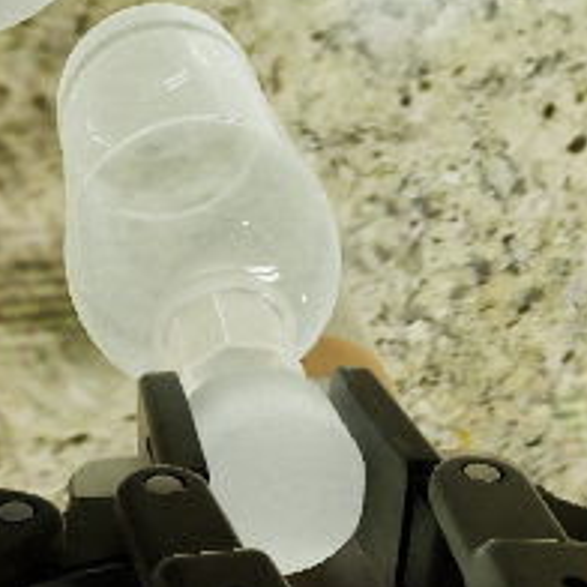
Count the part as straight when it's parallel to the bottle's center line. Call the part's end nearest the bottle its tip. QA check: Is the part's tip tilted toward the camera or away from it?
The tip is tilted 12° away from the camera.
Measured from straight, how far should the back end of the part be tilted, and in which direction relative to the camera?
12°, away from the camera
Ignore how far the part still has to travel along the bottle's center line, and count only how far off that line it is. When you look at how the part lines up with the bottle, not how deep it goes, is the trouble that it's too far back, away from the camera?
Yes
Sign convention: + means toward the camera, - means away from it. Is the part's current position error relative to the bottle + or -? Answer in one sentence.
The error is -.
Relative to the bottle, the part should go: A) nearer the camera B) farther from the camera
A
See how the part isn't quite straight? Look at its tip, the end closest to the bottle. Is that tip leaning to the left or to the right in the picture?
Left
